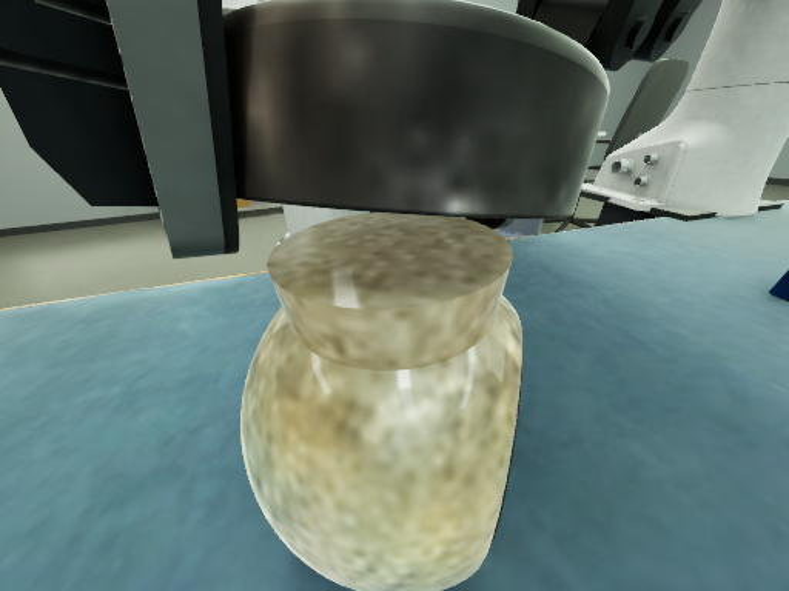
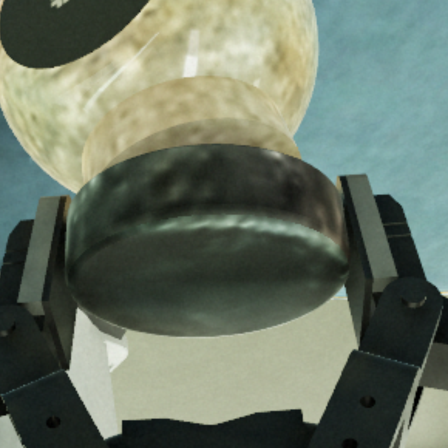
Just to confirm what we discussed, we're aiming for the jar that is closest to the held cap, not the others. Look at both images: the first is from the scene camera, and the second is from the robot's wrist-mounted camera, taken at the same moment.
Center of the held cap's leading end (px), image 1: (394, 199)
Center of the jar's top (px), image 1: (389, 242)
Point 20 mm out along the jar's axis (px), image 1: (384, 145)
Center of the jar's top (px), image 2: (196, 194)
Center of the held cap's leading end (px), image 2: (205, 223)
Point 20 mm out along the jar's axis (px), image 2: (216, 262)
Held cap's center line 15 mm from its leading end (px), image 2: (208, 281)
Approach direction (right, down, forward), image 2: [-0.24, -0.78, 0.58]
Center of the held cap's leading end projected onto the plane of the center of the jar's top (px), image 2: (195, 189)
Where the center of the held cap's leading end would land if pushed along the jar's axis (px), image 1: (395, 244)

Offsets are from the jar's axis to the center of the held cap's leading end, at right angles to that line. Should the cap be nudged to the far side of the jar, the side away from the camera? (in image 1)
Yes

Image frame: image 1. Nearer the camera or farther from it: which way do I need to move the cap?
Farther from it.

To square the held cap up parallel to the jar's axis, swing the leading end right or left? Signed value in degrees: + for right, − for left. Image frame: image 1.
5.9

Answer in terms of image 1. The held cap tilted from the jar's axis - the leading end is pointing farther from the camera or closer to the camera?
Closer

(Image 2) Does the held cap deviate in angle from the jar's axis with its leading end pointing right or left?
Right

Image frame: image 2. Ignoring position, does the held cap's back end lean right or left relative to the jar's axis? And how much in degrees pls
Left, 11.4 degrees
